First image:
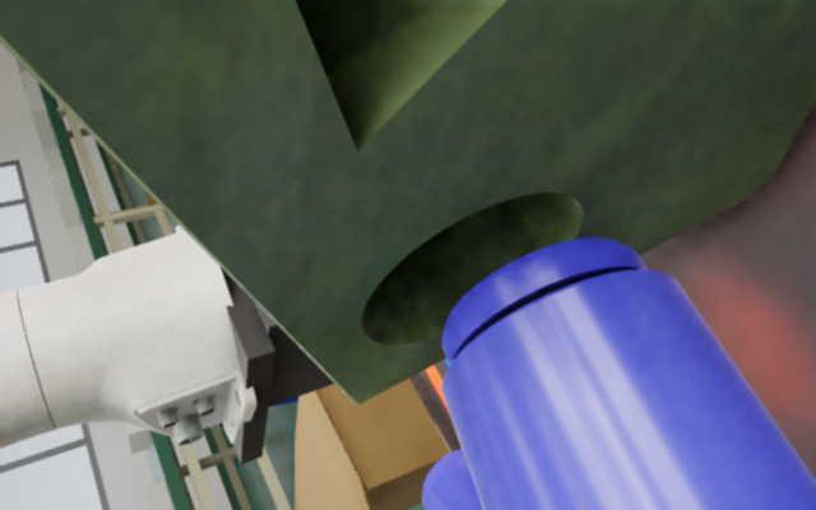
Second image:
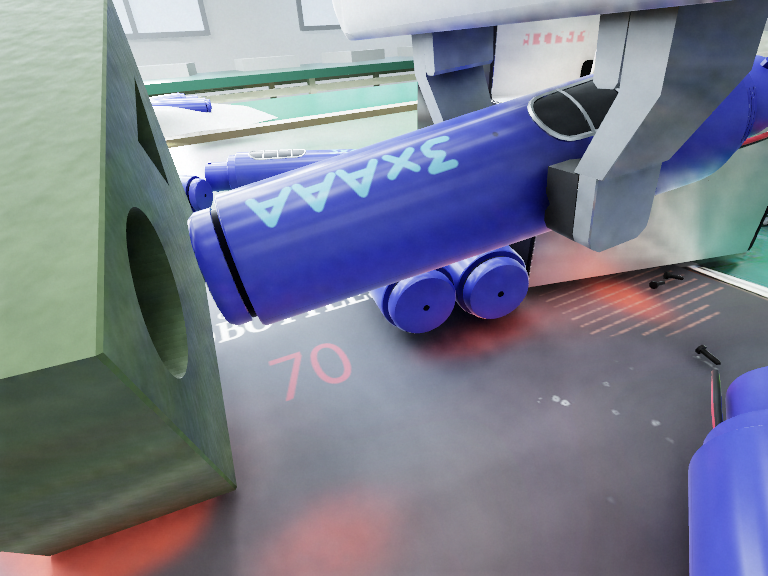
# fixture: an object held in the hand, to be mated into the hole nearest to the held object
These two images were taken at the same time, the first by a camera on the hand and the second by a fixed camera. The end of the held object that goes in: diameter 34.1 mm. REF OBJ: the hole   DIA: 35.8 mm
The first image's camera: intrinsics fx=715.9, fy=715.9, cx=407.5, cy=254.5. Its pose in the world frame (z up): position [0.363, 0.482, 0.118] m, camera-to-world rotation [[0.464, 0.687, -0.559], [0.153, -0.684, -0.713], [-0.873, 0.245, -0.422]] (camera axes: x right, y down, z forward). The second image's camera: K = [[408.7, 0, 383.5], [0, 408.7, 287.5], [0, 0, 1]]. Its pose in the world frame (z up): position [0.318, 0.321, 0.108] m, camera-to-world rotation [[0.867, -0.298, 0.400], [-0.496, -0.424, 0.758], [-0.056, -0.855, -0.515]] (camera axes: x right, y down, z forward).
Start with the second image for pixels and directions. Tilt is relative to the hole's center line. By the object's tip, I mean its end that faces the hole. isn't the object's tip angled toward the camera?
no

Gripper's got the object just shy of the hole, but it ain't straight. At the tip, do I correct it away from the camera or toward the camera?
Toward

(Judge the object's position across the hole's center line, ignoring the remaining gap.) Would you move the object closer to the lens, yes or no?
Yes

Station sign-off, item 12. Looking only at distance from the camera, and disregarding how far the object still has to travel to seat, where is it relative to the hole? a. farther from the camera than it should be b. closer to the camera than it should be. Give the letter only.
a

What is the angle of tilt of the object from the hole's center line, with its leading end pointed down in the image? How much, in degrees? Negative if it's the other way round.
+6.7

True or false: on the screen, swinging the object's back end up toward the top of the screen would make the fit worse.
True
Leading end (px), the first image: [533, 292]
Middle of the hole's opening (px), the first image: [475, 275]
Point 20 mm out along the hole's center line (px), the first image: [546, 395]
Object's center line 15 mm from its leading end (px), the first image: [585, 394]
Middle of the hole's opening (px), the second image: [161, 293]
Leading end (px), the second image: [207, 273]
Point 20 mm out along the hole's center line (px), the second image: [259, 272]
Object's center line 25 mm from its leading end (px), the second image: [310, 239]
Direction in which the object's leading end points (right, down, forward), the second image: [-0.91, 0.34, -0.23]
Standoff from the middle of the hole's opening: 9 mm
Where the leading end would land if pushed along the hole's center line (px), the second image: [166, 282]
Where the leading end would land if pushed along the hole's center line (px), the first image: [500, 241]

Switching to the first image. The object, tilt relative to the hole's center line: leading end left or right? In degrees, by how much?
5.1° right

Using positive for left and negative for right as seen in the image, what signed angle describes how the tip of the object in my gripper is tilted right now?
-5.1°

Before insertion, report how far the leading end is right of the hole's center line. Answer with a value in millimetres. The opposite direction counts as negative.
+6

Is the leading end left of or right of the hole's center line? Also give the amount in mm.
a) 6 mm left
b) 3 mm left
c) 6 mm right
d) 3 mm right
c
